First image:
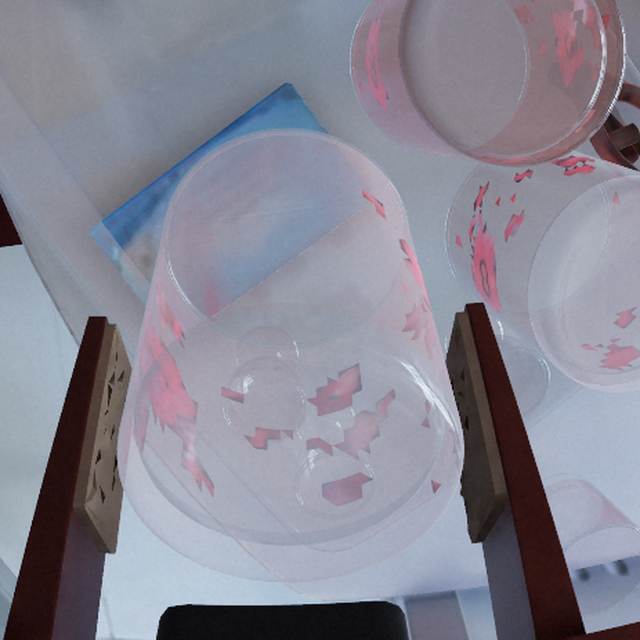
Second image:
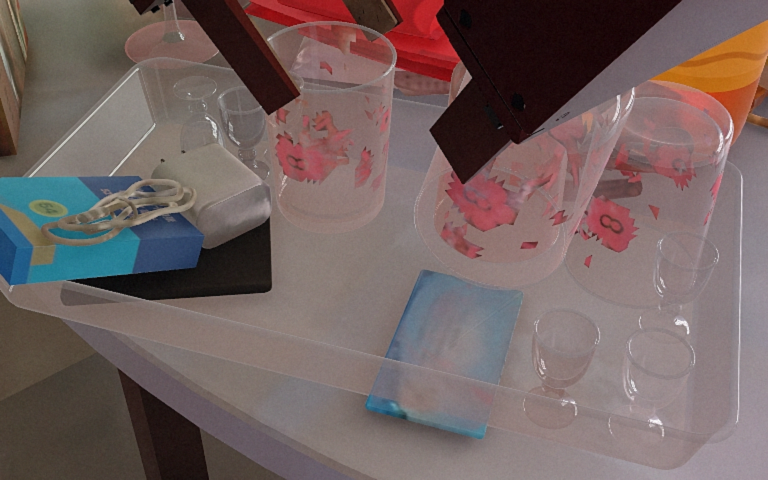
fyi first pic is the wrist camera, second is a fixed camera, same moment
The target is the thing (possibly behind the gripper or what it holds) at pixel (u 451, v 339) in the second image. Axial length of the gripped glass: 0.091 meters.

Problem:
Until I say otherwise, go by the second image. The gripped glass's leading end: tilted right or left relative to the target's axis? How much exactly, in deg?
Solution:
10° left
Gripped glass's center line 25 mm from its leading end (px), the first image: x=287, y=291
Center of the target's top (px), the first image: x=237, y=211
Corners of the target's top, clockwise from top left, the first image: x=99, y=220, x=288, y=78, x=377, y=198, x=188, y=335
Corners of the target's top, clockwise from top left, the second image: x=420, y=267, x=525, y=290, x=487, y=425, x=367, y=394
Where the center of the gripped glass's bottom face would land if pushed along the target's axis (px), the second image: x=478, y=323

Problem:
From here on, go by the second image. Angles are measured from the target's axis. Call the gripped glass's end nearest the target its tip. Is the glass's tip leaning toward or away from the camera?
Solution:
It's leaning away from the camera.
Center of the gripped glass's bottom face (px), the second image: x=490, y=225

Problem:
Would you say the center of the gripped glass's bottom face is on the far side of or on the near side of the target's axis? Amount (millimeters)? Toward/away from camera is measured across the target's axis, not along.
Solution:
12.0 mm to the far side
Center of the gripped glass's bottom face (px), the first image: x=286, y=245
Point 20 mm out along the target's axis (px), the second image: x=454, y=309
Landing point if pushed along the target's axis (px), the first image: x=284, y=210
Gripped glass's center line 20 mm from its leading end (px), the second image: x=503, y=195
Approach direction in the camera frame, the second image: [-0.02, 0.75, 0.66]

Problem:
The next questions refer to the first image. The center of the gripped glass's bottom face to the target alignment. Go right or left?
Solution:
Left

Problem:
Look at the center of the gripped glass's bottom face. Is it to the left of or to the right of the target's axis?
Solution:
Right
